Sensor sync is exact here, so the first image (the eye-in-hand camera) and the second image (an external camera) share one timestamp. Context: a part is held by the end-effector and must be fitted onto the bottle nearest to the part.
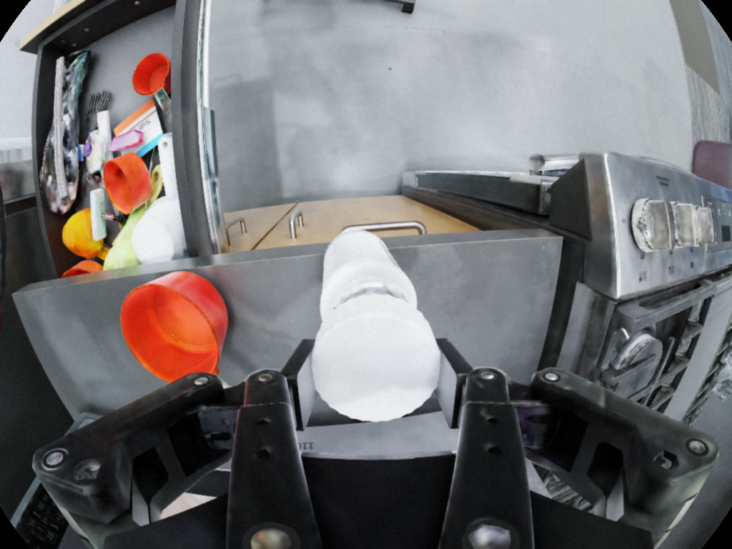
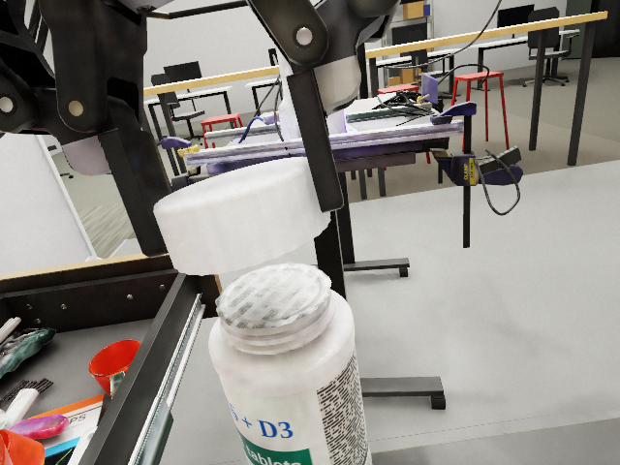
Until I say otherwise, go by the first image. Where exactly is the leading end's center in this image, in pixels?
(375, 350)
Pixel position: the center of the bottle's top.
(372, 321)
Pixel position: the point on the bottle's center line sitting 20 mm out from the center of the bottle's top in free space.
(378, 343)
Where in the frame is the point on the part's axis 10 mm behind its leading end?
(375, 362)
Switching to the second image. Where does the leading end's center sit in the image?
(253, 237)
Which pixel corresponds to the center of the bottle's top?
(272, 289)
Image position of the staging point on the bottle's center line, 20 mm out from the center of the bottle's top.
(261, 239)
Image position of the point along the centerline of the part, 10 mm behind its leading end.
(243, 207)
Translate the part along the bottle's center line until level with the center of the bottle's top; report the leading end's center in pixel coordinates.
(267, 293)
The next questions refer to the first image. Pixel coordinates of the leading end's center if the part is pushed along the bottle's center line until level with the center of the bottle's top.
(369, 325)
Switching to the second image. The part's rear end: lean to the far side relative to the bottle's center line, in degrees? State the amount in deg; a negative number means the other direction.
7
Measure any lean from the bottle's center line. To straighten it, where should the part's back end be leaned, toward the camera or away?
It should be leaned toward the camera.
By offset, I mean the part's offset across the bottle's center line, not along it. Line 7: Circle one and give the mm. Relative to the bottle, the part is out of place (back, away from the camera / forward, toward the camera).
Forward, toward the camera, 1 mm
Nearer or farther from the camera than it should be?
nearer
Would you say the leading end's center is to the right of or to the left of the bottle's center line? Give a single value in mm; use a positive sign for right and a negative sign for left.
-2
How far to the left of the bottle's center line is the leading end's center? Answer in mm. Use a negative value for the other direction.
2
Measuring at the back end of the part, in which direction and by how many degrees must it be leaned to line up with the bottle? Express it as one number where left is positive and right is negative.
-5°
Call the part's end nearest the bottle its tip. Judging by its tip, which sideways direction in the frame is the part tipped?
Right
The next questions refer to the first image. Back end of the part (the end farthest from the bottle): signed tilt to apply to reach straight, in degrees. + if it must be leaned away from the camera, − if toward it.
7°
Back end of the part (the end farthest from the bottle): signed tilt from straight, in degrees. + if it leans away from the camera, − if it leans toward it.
-7°
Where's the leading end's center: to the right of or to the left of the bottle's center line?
left
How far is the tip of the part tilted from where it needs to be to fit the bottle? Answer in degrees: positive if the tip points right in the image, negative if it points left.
+5°
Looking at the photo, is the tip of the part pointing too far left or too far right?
It's pointing too far right.
